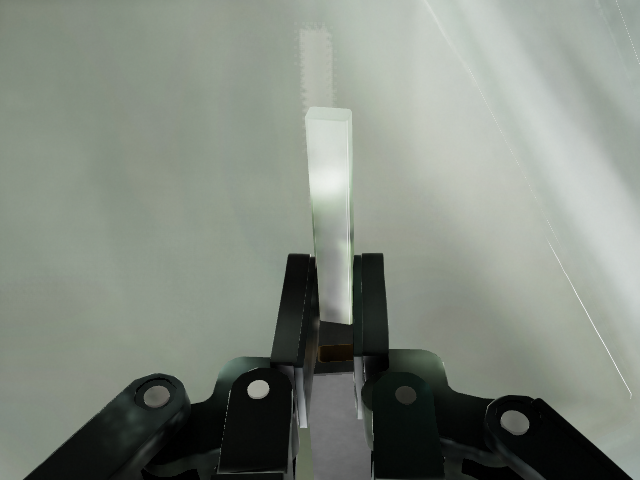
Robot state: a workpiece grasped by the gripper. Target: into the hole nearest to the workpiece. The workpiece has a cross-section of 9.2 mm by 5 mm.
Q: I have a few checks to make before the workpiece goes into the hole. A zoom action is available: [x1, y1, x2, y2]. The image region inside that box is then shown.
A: [240, 180, 430, 370]
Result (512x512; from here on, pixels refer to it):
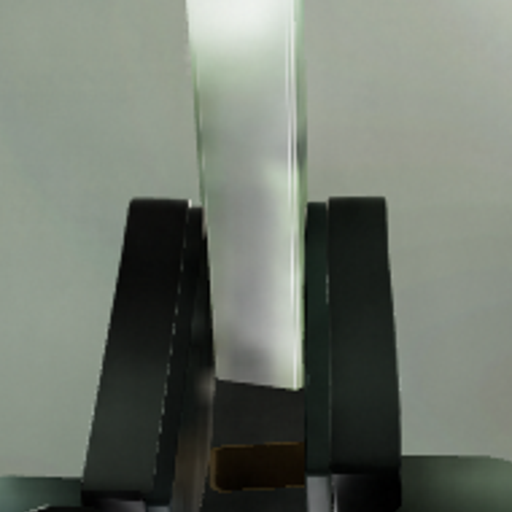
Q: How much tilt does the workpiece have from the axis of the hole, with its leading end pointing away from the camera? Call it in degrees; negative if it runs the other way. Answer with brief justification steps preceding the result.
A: If it were straight, the workpiece would be seen about 54° from end-on
It's seen about 44° from end-on
Its rear end leans 54 - 44 = 10° towards the camera, so its leading end points away from the camera
Answer: 10
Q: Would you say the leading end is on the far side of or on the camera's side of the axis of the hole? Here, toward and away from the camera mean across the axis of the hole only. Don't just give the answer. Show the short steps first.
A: Leading end at (262, 368), hole at (268, 465)
Gap along the axis ≈ 10.3 mm
Pushed straight in, it lands at (265, 451)
Its miss has a component of 14.3 px away from the camera
Scale that way ≈ 6.33 px/mm
Offset = 14.3 / 6.33 = 2.3 mm
Answer: far side
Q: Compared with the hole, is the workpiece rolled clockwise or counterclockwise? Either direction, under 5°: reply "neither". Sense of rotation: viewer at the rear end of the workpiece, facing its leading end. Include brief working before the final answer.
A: Across its leading end, its midline runs from (216, 362) to (308, 374)
Matched to the hole, that would run from (215, 371) to (308, 365)
So it's rolled about 15° clockwise
Answer: clockwise
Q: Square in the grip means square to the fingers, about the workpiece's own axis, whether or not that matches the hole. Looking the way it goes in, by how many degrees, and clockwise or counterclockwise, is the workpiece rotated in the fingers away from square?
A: It's rotated 11° clockwise away from square.
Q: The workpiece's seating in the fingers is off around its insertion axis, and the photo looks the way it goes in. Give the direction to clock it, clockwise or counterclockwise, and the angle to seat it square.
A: counterclockwise, 11°
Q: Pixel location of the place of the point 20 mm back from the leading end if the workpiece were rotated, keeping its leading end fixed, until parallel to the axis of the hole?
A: (253, 192)
